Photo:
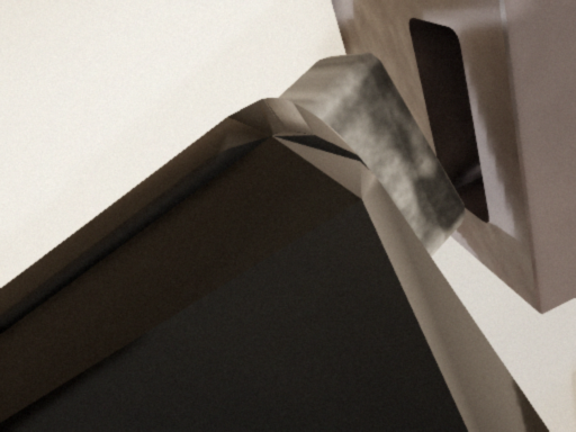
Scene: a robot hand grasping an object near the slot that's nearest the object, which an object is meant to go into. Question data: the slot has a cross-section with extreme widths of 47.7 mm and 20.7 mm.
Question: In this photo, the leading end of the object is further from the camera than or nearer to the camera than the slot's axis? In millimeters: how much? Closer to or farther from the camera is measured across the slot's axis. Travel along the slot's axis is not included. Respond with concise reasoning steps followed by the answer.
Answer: Leading end at [401, 134], slot at [449, 124]
Gap along the axis ≈ 11.5 mm
Pushed straight in, it lands at [445, 113]
Its miss has a component of 0.6 px nearer to the camera
Scale that way ≈ 1.86 px/mm
Offset = 0.6 / 1.86 = 0.3 mm
Final answer: 0.3 mm nearer

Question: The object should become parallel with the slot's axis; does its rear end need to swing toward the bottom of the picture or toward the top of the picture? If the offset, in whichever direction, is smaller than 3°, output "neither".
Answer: up

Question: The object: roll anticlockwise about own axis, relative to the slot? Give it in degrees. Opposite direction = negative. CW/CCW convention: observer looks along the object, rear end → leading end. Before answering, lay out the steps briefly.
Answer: Across its leading end, its midline runs from [350, 50] to [444, 205]
Matched to the slot, that would run from [357, 50] to [436, 203]
So it's rolled about 7° anticlockwise
Final answer: 7

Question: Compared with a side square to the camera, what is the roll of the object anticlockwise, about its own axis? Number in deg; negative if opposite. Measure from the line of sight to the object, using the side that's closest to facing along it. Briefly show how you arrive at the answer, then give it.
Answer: Across its leading end, its midline runs from [350, 50] to [444, 205]
Square to the camera, that would run from [329, 65] to [473, 204]
So it's rolled about 30° clockwise
Final answer: -30

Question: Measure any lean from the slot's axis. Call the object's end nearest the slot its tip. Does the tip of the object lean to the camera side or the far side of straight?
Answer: It leans to the far side, by 9°.

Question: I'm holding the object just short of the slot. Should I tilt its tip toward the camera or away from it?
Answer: Toward the camera.

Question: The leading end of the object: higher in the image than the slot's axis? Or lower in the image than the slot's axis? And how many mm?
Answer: 2.6 mm higher

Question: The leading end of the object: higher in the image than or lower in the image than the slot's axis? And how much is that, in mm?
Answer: 2.6 mm higher

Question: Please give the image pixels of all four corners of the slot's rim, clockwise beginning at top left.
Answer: [406, 16], [457, 29], [490, 227], [444, 192]

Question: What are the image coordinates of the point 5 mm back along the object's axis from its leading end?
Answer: [386, 148]

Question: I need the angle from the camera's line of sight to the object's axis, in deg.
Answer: 63

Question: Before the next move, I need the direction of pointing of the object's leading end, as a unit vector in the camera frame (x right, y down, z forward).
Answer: [0.69, -0.69, 0.22]

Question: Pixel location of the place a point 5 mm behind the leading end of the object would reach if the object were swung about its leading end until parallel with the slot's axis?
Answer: [381, 143]

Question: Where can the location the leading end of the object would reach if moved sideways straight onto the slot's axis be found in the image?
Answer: [405, 144]

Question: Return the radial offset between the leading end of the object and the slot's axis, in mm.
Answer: 2.6
